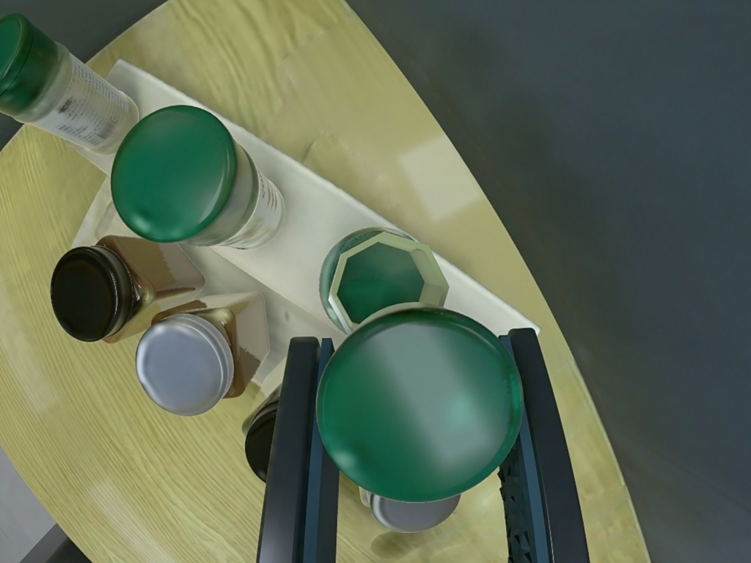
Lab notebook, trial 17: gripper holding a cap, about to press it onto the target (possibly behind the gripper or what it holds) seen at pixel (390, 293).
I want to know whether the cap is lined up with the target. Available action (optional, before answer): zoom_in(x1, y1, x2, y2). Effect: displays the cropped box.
zoom_in(160, 140, 570, 550)
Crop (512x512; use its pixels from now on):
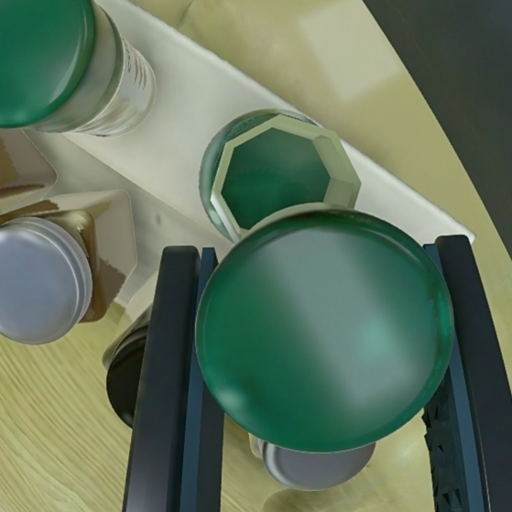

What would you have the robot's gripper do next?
Swing the cap's rear end 8° to the right and 3° toward the bottom of the picture, pivoting on its leading end. Shift the cap 3.9 mm to the left and 18.2 mm toward the top of the picture. Then guide it straight on.

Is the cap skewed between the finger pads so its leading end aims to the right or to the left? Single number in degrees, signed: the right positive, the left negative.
-1
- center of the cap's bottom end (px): [317, 300]
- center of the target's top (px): [287, 191]
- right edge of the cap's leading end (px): [413, 297]
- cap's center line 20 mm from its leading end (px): [326, 337]
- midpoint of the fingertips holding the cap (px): [316, 275]
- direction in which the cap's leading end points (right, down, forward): [0.04, 0.00, 1.00]
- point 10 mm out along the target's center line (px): [296, 197]

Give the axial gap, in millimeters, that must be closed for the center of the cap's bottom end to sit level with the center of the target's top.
Can't tell exactly from nearly end-on: about 7 to 18 mm. A side view would help.
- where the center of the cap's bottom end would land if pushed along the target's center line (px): [307, 284]
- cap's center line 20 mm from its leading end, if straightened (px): [346, 344]
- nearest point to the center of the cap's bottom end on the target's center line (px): [296, 197]
